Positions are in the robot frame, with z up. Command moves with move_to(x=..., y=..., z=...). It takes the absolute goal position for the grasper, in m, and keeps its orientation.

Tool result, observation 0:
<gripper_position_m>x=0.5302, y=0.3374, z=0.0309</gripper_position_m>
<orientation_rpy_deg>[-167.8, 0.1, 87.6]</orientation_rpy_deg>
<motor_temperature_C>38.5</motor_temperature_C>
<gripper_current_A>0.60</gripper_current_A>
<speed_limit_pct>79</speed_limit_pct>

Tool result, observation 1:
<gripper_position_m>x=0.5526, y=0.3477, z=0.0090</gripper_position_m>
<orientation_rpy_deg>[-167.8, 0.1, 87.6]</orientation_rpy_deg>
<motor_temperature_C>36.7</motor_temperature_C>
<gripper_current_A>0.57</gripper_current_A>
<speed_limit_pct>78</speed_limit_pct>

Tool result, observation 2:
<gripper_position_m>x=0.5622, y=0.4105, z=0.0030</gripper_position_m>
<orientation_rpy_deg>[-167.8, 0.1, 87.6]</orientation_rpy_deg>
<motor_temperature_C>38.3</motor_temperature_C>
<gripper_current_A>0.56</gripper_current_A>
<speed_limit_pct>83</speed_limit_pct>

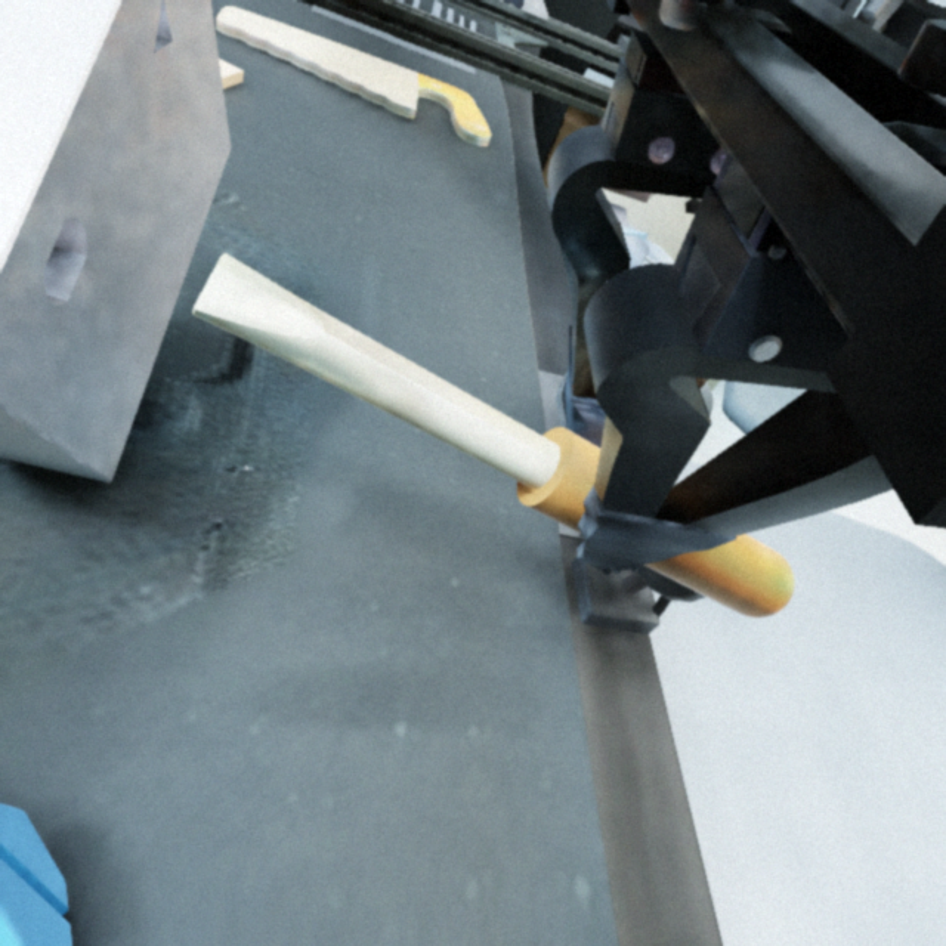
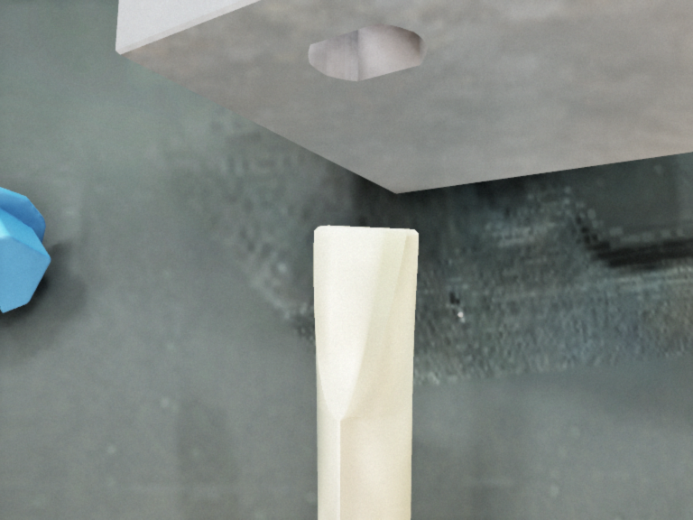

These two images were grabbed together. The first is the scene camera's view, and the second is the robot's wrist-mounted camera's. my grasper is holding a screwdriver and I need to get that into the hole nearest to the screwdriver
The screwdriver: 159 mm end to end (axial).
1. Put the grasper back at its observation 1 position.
move_to(x=0.5526, y=0.3477, z=0.0090)

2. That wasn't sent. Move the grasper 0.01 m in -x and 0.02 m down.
move_to(x=0.5522, y=0.4105, z=-0.0170)
